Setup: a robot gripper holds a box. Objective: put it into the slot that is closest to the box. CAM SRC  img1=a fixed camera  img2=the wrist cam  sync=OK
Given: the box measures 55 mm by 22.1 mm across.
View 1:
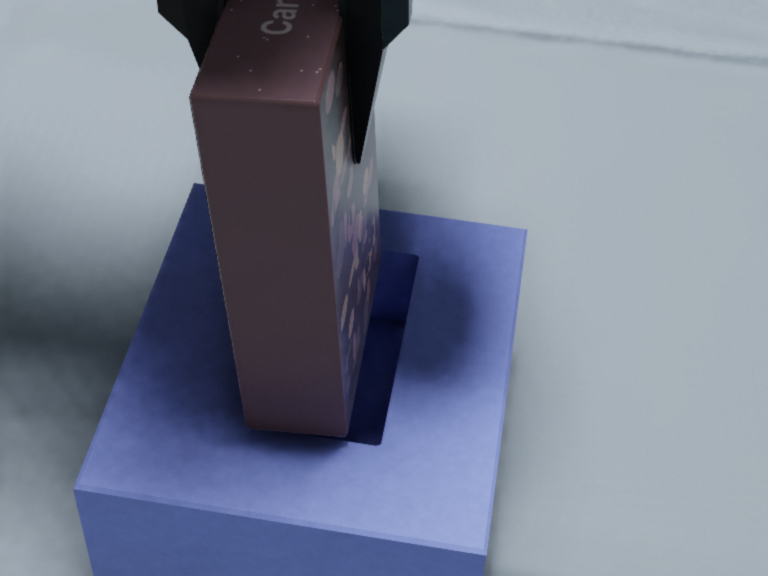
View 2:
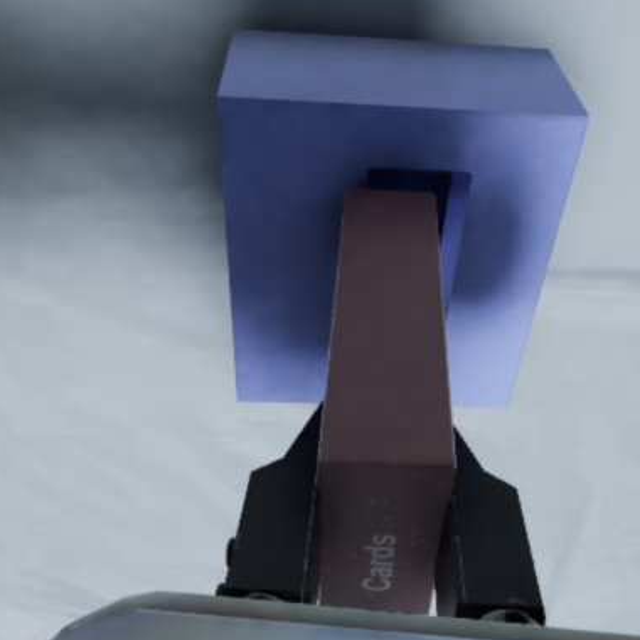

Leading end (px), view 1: (317, 339)
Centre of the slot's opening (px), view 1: (346, 336)
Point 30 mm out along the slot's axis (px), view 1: (348, 243)
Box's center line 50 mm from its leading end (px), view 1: (300, 171)
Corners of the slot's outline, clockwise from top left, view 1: (316, 240), (419, 255), (380, 446), (262, 428)
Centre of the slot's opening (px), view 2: (407, 270)
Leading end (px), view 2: (384, 282)
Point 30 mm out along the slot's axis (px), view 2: (417, 342)
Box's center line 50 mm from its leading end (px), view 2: (381, 413)
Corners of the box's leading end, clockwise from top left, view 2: (345, 186), (435, 191), (416, 361), (341, 357)
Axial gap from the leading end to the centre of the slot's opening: 1 mm
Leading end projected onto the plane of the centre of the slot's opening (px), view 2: (384, 279)
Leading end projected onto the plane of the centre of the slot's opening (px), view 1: (317, 342)

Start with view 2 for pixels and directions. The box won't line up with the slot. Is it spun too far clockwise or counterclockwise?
It's spun 2° too far counterclockwise.

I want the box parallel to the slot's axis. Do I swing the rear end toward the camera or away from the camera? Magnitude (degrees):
Away, 1°

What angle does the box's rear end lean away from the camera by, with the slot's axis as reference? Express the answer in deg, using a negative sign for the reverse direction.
-1

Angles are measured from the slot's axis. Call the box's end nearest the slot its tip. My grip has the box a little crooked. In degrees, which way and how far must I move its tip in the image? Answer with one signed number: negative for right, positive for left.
4°

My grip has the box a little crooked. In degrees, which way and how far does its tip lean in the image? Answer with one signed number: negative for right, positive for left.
-4°

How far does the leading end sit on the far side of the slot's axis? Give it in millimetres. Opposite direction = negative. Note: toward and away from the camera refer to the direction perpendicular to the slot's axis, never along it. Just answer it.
2

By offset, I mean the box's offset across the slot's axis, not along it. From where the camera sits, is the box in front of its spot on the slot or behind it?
behind
